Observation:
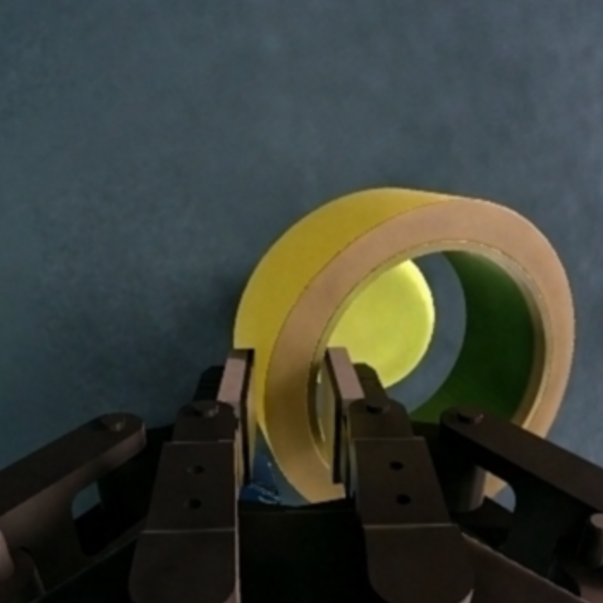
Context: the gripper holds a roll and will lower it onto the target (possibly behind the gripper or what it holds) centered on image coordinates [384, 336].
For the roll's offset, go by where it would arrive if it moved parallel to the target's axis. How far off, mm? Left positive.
4 mm
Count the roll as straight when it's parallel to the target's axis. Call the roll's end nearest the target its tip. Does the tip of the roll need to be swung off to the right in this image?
Yes.
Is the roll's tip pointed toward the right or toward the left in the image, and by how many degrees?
Toward the left, 3°
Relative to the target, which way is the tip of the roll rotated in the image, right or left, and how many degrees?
Left, 3 degrees
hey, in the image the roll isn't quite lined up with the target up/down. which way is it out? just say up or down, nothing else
up
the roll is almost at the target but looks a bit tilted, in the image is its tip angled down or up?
its tip is angled up.
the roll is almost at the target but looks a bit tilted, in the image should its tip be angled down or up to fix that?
its tip should be angled down.
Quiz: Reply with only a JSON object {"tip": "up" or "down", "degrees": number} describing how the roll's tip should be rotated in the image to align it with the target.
{"tip": "down", "degrees": 2}
